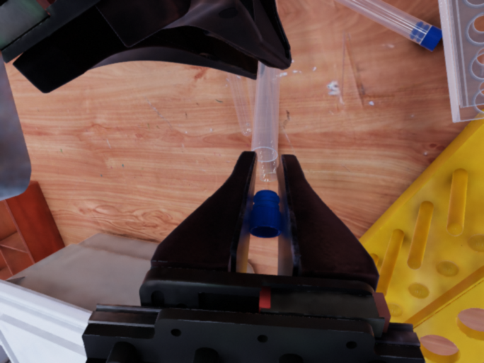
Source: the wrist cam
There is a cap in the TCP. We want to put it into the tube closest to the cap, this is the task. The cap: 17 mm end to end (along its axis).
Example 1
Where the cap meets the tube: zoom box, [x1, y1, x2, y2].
[200, 100, 340, 240]
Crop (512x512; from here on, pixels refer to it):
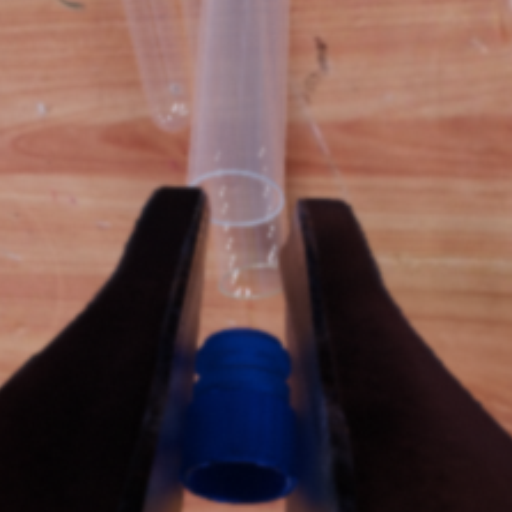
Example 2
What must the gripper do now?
Move the cap 2 mm to the left. Then push it straight in.
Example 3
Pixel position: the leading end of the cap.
(243, 347)
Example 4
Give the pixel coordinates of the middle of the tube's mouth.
(234, 200)
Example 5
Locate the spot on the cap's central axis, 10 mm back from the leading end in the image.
(240, 426)
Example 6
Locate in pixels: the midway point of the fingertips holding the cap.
(246, 298)
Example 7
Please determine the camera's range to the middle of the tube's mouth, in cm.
17.2 cm
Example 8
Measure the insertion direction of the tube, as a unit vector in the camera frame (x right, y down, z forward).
[0.07, -0.87, 0.48]
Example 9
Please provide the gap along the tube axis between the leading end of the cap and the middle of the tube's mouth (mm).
20
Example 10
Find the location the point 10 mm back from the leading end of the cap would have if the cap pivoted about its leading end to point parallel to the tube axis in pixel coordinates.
(239, 427)
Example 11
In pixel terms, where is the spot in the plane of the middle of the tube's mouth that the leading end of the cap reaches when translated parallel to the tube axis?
(250, 199)
